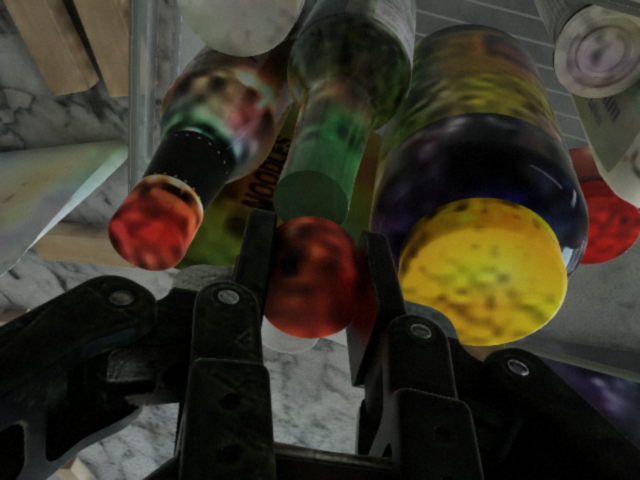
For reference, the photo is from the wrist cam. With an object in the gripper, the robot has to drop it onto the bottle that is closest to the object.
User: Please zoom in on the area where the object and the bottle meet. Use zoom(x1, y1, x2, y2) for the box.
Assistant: zoom(210, 150, 410, 350)
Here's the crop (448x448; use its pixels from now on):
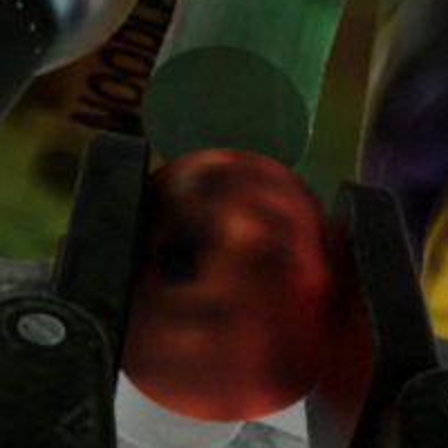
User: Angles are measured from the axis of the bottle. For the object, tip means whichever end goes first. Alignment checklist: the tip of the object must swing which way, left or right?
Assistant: right
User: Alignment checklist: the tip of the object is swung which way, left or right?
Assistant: left
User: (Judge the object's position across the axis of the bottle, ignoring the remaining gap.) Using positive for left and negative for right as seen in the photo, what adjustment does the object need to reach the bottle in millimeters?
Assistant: +4 mm
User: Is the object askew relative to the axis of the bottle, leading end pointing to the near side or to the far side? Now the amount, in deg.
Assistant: Far side, 7°
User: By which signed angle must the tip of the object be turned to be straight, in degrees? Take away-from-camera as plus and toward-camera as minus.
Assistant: -7°
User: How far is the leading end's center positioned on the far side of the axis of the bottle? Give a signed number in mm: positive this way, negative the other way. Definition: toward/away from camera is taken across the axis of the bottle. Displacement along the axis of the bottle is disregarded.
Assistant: +6
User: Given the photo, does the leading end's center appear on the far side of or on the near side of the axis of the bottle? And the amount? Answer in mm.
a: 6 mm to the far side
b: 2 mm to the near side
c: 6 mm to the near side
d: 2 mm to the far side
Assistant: a
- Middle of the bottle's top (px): (225, 121)
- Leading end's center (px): (225, 239)
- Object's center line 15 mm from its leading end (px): (223, 319)
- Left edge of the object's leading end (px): (120, 218)
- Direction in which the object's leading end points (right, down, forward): [0.00, -0.54, 0.84]
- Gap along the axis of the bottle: 15 mm
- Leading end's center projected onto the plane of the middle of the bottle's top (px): (245, 164)
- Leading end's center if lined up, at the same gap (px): (204, 195)
